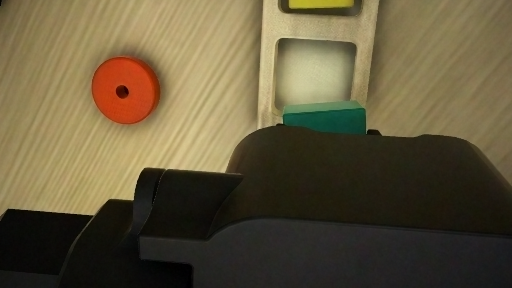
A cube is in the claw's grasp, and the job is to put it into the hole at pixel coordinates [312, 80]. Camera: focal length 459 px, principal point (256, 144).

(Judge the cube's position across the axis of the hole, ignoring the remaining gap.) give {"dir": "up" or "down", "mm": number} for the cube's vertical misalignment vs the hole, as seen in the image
{"dir": "down", "mm": 22.9}

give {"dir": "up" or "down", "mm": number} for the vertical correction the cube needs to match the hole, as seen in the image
{"dir": "up", "mm": 22.9}

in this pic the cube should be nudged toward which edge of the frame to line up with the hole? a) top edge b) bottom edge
a

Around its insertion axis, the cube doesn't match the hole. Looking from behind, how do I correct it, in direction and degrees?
Clockwise by 8°

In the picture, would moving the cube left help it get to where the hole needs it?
Yes
